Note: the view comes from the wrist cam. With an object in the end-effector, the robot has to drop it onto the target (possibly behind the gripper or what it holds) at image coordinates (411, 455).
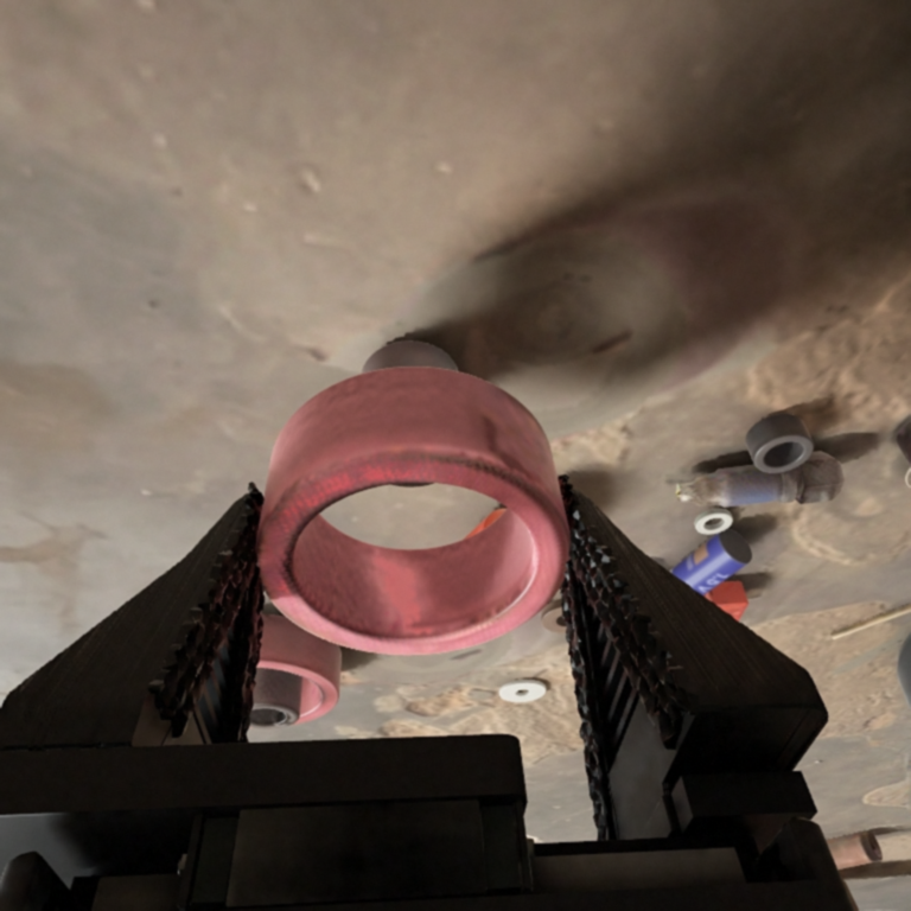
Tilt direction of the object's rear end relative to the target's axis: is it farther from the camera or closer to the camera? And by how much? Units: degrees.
Closer, 6°
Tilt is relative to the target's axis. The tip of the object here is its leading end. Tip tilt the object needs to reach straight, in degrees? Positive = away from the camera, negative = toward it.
-6°
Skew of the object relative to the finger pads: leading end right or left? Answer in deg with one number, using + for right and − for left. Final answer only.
0
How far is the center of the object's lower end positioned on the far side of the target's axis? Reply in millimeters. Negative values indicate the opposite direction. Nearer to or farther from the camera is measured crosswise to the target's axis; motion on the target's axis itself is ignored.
0.0
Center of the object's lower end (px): (413, 478)
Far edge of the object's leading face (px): (415, 566)
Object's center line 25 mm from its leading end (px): (415, 555)
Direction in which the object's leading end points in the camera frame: [-0.06, -0.68, 0.73]
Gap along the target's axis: 7.7 mm
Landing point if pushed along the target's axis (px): (412, 455)
